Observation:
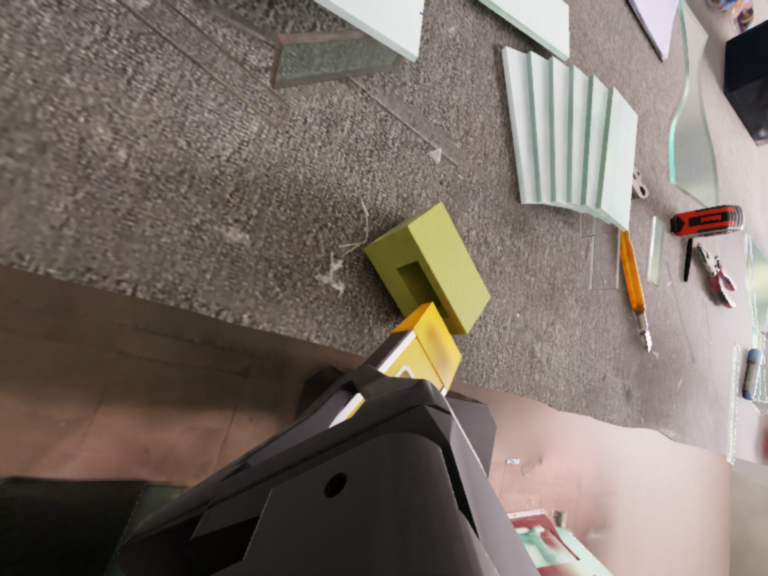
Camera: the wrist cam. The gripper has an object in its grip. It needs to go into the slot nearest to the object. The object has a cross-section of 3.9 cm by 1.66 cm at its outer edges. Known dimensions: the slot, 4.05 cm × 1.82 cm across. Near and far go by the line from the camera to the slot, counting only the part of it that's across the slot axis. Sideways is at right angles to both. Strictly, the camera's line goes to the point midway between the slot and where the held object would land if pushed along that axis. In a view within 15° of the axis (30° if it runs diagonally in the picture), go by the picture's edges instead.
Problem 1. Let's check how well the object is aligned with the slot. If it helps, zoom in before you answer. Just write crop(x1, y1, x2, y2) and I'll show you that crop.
crop(310, 260, 510, 460)
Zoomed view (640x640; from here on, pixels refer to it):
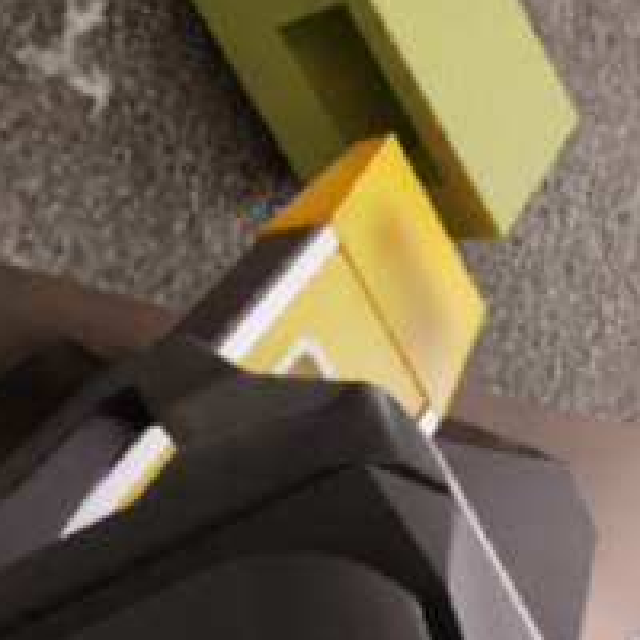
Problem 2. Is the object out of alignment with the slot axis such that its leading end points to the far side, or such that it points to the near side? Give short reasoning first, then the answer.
If it were straight, the object would be seen about 48° from end-on
It's seen about 44° from end-on
Its rear end leans 48 - 44 = 4° to the near side, so its leading end points to the far side
Answer: Far side
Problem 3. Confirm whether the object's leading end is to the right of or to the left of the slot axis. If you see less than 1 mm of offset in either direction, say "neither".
Right
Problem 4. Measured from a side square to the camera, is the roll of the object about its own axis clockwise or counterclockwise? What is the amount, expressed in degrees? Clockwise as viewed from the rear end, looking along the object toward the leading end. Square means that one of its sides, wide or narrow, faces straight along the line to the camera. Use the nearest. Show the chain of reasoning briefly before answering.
Across its leading end, its midline runs from (376, 135) to (469, 310)
Square to the camera, that would run from (339, 161) to (512, 291)
So it's rolled about 34° clockwise
Answer: 34° clockwise
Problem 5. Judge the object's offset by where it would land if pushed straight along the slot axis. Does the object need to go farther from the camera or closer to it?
Closer to the camera, by 5.0 mm.
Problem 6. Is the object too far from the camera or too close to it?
Too far from the camera, by 5.0 mm.
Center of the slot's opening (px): (360, 104)
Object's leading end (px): (423, 224)
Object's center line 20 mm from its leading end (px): (374, 289)
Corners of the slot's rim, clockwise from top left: (276, 27), (344, 2), (446, 183), (374, 195)
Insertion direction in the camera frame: [0.57, -0.51, 0.64]
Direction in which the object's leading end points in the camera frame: [0.56, -0.45, 0.69]
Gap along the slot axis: 9.2 mm
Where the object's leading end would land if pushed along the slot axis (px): (444, 196)
